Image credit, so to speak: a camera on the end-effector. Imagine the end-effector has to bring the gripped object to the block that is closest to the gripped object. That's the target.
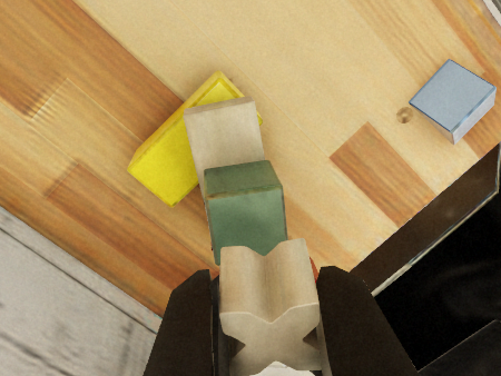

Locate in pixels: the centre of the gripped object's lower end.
[266, 273]

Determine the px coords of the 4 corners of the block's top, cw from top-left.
[203, 196], [283, 184], [290, 256], [215, 268]

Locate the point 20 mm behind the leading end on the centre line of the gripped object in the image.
[271, 328]

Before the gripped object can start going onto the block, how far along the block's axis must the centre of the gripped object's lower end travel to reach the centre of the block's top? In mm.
29.0 mm

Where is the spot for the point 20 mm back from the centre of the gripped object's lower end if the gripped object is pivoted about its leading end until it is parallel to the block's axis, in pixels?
[277, 319]

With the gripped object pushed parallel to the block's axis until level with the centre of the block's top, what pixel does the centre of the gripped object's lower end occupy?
[254, 227]

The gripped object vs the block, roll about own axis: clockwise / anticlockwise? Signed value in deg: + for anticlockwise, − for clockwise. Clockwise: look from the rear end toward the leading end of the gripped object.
0

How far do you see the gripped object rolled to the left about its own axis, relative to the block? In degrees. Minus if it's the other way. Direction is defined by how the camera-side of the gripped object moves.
0

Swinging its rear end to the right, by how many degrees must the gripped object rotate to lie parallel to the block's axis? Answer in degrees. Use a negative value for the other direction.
6

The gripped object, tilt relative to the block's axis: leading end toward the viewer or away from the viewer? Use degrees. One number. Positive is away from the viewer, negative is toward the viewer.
-8

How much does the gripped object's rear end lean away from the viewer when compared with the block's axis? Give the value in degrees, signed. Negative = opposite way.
8
